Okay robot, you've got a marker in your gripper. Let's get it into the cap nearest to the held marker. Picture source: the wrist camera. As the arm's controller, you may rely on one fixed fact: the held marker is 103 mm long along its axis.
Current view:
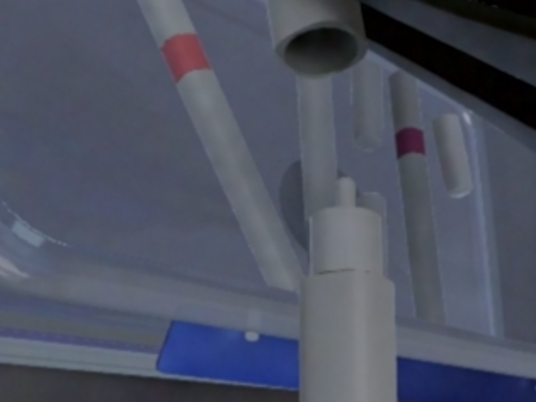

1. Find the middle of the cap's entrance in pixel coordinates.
(321, 51)

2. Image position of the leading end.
(345, 177)

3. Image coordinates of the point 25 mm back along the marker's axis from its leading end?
(347, 347)

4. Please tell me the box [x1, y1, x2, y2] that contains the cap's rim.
[283, 27, 358, 73]

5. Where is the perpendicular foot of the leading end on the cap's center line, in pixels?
(342, 175)

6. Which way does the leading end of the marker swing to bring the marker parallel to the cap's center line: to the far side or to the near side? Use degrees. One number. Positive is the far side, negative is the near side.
0

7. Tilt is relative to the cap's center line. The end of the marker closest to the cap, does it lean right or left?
It leans right.

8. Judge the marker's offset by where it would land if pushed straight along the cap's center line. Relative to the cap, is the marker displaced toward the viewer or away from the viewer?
Away from the viewer

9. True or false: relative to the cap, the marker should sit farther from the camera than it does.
False
